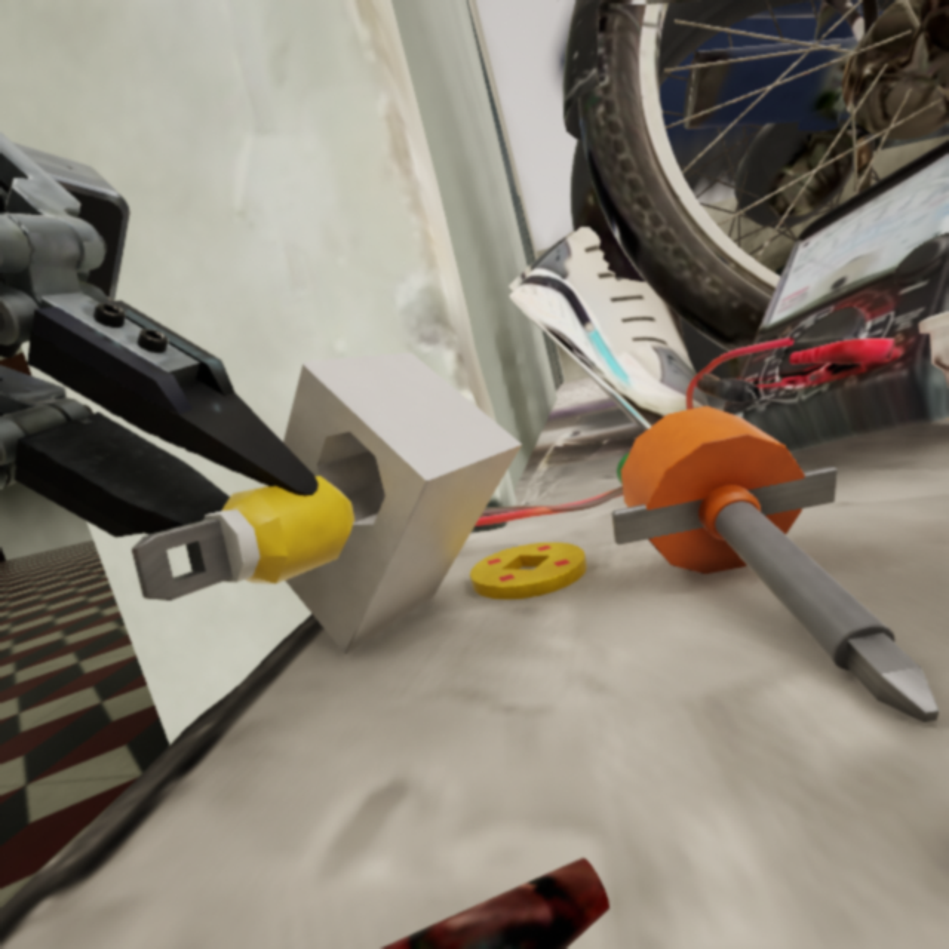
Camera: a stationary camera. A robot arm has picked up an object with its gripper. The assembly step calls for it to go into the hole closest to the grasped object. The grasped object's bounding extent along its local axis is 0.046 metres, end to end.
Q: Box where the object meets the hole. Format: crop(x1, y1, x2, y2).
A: crop(130, 260, 580, 710)
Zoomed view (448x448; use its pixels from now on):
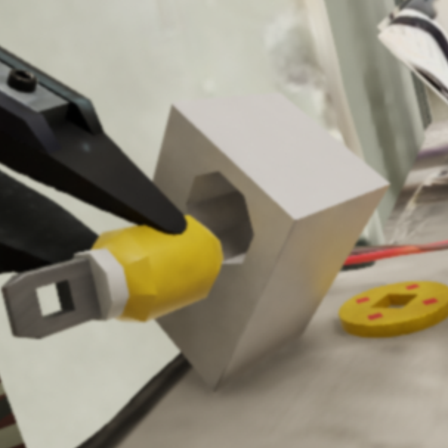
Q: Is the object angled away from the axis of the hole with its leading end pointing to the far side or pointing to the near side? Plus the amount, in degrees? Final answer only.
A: 6° to the far side
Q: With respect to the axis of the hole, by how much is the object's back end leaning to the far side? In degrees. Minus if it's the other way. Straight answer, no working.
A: -6
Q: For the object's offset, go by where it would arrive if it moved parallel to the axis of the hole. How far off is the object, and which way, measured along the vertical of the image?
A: 6.9 mm toward the bottom
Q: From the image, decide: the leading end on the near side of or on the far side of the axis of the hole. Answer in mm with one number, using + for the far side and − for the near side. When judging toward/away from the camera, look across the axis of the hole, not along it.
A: -4.3
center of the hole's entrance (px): (218, 219)
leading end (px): (208, 250)
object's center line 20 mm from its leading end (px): (139, 271)
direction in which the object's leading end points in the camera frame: [0.53, -0.17, 0.83]
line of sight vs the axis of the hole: 53°
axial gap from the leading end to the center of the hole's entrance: 9.4 mm
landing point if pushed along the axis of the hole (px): (236, 240)
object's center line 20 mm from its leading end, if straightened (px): (136, 277)
